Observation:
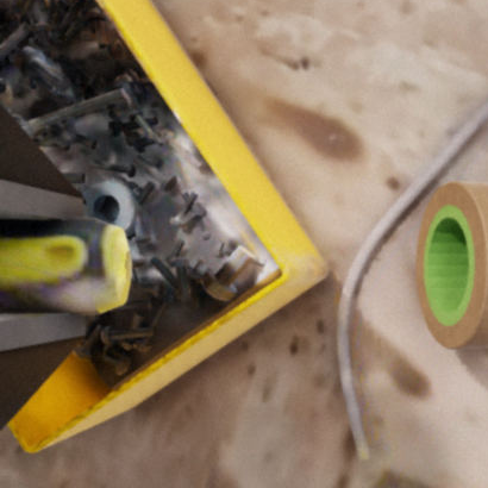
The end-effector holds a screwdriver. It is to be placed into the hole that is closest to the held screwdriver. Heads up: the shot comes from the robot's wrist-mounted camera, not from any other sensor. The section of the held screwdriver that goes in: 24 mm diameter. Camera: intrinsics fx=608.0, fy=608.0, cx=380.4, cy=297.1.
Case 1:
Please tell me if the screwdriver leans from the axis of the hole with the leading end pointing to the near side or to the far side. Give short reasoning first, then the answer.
Leading end at [128, 266]
20 mm back along its center line: [41, 266]
If it were straight, that would be at [38, 266]
The difference has a component of 2.1 px to the far side
At about 0.88 px/mm, that's 2.1 / 0.88 = 2.4 mm
Its back end leans asin(2.4 / 20) = 7° that way, so its leading end points to the near side
Final answer: Near side

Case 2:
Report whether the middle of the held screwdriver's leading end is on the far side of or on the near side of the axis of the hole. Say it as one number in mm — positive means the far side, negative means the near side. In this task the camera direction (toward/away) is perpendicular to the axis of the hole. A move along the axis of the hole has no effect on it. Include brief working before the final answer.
Leading end at [128, 266], hole at [446, 265]
Gap along the axis ≈ 80.4 mm
Pushed straight in, it lands at [426, 266]
Its miss has a component of 20.1 px to the far side
Scale that way ≈ 1.45 px/mm
Offset = 20.1 / 1.45 = 13.9 mm
Final answer: +13.9

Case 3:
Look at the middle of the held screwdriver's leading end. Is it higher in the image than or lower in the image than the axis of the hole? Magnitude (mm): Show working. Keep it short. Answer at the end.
Leading end at [128, 266], hole at [446, 265]
Gap along the axis ≈ 80.4 mm
Pushed straight in, it lands at [426, 266]
Its miss has a component of 0.5 px toward the bottom of the picture
Scale that way ≈ 3.57 px/mm
Offset = 0.5 / 3.57 = 0.1 mm
Final answer: Lower, 0.1 mm
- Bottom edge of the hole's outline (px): [446, 314]
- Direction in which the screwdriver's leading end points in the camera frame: [0.98, -0.01, 0.20]
